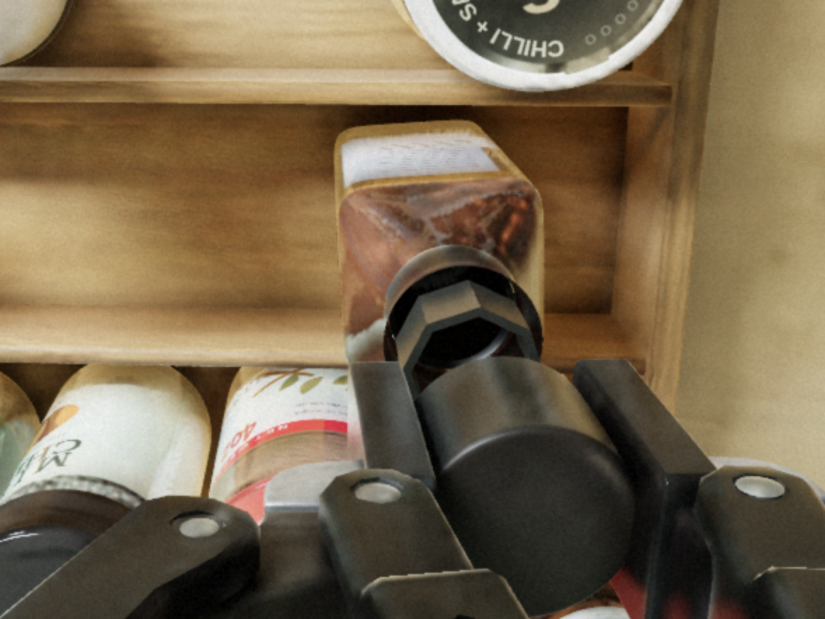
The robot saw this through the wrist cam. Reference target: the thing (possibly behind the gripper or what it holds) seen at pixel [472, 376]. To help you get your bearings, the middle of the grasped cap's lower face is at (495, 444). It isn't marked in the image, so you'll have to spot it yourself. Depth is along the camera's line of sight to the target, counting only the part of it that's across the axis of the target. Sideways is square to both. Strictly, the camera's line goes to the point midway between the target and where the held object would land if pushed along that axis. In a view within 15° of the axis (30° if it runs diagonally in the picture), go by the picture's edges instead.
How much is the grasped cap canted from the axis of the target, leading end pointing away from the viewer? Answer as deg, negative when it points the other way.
-8

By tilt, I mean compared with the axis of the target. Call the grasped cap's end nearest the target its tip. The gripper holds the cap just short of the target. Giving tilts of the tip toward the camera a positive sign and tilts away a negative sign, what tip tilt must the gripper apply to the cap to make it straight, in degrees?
-8°

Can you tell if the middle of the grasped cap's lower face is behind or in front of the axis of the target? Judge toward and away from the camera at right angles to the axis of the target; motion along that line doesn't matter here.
Behind

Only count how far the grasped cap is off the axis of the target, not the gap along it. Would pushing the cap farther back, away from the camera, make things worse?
Yes

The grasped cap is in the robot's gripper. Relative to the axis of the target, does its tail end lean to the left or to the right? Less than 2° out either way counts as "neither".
neither

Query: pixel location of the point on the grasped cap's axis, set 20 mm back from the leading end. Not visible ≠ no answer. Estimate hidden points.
(528, 528)

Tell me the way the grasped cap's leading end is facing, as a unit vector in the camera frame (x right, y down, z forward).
[-0.01, -0.40, 0.92]

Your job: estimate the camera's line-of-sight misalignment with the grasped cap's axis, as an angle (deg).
32°

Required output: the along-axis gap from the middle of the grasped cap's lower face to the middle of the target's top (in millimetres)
22 mm

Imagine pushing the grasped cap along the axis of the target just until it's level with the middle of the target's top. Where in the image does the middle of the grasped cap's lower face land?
(475, 387)

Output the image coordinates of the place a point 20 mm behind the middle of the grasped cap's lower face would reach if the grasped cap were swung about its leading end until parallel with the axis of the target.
(518, 510)
